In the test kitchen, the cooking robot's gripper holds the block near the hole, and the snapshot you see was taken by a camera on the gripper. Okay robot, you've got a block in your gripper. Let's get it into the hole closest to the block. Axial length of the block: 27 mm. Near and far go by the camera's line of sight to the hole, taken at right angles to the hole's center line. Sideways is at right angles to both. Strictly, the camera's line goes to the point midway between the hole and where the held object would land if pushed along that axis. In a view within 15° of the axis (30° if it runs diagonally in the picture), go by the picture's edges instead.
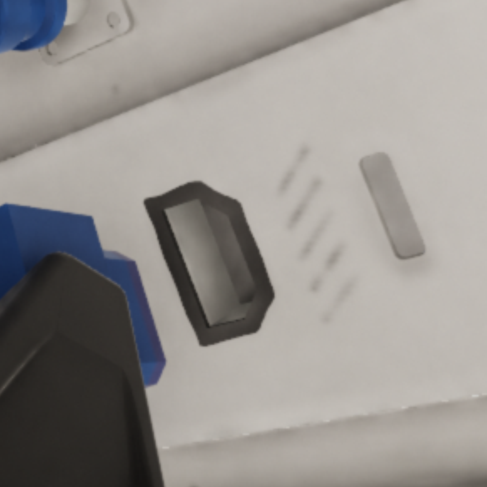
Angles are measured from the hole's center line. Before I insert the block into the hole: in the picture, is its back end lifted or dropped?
Lifted
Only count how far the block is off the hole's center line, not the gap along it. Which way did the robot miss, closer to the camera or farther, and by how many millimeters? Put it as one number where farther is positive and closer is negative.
-4.0 mm
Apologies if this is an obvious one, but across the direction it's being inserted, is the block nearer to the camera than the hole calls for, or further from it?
nearer
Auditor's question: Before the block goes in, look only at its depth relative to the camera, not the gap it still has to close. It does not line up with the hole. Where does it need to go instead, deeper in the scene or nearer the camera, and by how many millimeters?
Deeper in the scene, 4.0 mm
